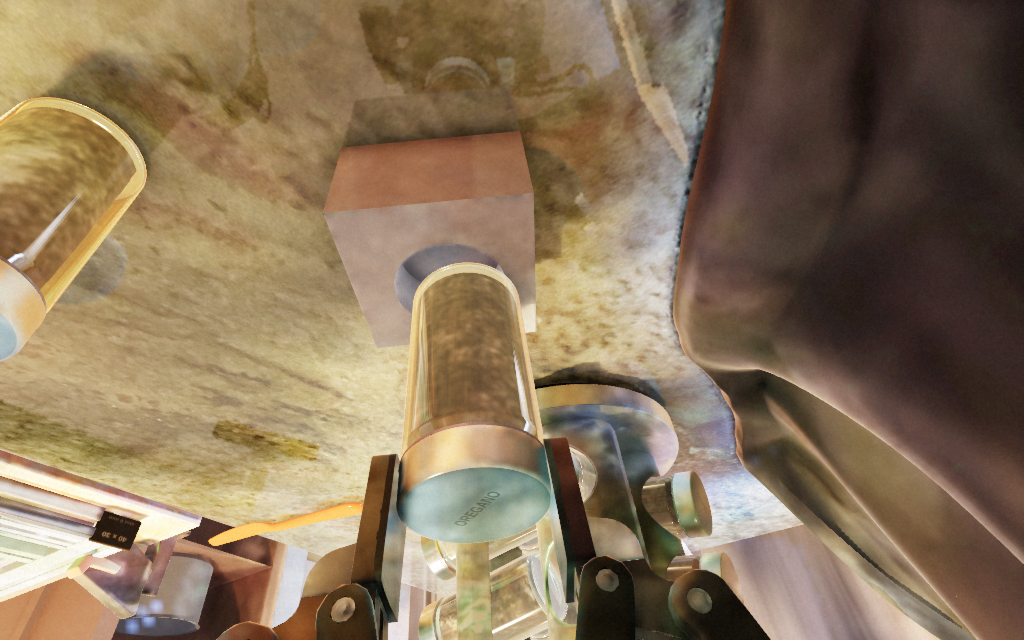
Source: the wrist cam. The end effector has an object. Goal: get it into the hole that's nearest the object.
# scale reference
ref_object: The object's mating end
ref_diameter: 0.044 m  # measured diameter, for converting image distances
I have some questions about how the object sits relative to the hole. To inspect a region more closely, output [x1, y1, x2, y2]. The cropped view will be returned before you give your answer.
[270, 120, 700, 550]
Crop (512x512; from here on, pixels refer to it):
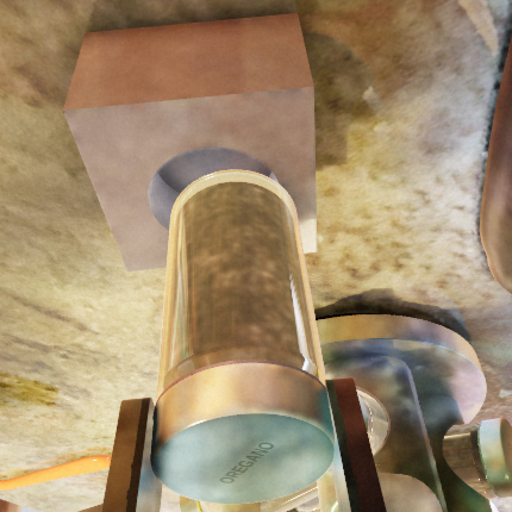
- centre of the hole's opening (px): (215, 199)
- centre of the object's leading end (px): (234, 217)
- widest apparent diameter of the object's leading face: 121 px
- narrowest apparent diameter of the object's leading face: 94 px
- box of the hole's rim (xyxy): [147, 147, 280, 244]
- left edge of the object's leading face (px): (172, 218)
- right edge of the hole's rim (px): (281, 198)
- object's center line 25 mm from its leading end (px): (236, 266)
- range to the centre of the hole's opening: 20.6 cm
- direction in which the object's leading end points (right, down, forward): [-0.10, -0.66, 0.75]
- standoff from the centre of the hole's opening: 4.2 mm
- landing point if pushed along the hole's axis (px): (234, 209)
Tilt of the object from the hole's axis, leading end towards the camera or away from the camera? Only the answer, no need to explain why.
away
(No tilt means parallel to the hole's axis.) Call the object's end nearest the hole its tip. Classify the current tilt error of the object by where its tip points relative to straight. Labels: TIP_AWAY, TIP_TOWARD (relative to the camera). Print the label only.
TIP_AWAY
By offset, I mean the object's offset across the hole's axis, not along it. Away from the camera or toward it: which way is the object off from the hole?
away
